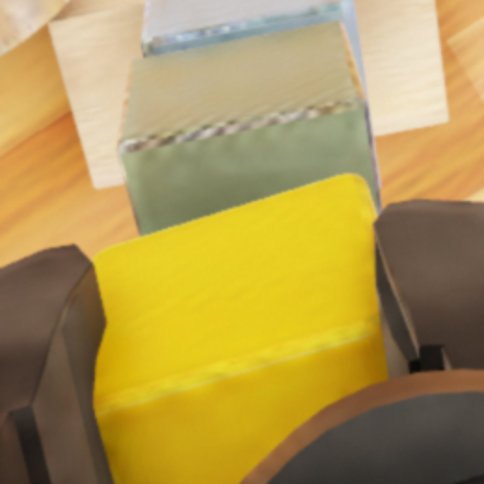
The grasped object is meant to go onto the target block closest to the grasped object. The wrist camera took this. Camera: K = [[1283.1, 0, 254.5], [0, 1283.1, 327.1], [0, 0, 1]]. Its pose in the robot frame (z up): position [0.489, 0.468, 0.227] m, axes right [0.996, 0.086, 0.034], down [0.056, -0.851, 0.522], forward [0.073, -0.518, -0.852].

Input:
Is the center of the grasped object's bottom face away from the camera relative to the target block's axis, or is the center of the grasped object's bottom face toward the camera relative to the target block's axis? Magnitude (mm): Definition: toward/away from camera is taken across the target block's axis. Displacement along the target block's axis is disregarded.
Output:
toward, 2 mm

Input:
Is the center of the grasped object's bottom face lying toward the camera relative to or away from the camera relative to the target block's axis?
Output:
toward

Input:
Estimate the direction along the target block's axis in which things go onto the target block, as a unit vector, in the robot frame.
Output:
[0.00, 0.00, -1.00]

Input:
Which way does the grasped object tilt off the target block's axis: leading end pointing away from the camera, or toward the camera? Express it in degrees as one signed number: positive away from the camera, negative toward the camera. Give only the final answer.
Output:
1

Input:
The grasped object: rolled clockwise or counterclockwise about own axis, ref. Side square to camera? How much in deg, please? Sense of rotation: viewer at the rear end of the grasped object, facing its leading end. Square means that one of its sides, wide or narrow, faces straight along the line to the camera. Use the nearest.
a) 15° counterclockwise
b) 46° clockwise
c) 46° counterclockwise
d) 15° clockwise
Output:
a

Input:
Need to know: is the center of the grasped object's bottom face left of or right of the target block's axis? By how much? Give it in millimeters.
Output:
0 mm

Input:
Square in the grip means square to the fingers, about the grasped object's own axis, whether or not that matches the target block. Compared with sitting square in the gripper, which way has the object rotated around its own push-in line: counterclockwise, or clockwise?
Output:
It has rotated counterclockwise, by 9 degrees.

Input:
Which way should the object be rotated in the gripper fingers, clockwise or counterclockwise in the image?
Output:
Clockwise

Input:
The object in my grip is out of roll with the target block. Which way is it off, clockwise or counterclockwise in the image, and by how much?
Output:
Counterclockwise, by 7°.

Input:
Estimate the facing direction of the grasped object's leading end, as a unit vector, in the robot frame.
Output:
[0.01, -0.01, -1.00]

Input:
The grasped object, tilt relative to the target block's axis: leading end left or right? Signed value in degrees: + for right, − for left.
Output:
0

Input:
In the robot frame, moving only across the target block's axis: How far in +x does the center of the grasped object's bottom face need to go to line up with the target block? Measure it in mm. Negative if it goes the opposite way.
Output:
1
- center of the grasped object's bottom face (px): (267, 327)
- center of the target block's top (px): (262, 233)
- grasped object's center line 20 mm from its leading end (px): (274, 440)
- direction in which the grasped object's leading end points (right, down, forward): [-0.03, -0.52, 0.86]
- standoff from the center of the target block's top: 25 mm
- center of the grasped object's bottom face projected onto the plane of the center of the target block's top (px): (258, 221)
